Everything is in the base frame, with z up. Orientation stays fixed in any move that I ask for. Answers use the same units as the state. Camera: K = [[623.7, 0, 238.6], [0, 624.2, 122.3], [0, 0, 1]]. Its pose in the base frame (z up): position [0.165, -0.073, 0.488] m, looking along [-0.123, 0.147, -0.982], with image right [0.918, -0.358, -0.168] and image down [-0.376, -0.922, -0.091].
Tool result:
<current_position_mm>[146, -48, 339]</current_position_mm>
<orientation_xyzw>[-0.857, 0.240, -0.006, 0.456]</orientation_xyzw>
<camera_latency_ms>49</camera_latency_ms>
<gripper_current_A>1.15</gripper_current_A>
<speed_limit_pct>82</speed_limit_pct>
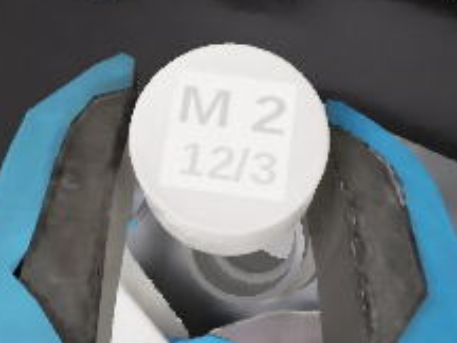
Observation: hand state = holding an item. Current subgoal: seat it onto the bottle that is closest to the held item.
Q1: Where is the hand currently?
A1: [146, -48, 339]
